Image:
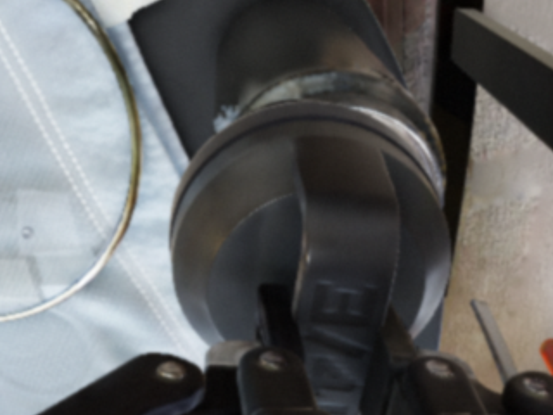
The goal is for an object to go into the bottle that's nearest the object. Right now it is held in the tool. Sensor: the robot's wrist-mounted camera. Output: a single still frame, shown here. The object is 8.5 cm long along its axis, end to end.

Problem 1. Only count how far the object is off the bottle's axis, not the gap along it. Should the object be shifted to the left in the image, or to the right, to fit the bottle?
It should be shifted to the right.

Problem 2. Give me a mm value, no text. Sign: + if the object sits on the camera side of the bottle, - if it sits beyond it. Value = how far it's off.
10.6

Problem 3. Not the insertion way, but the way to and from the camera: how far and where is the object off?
10.6 mm too close to the camera

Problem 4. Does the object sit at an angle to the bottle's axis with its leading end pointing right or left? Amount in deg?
right, 1 degree
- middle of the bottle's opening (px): [338, 208]
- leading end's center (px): [299, 199]
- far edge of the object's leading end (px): [323, 285]
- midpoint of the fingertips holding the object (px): [317, 322]
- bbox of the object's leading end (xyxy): [194, 98, 402, 287]
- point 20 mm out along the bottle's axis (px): [347, 236]
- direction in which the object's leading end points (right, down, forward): [0.05, -0.45, 0.89]
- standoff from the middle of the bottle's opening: 7.4 mm
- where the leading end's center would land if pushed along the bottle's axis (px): [297, 189]
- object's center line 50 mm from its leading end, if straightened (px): [316, 279]
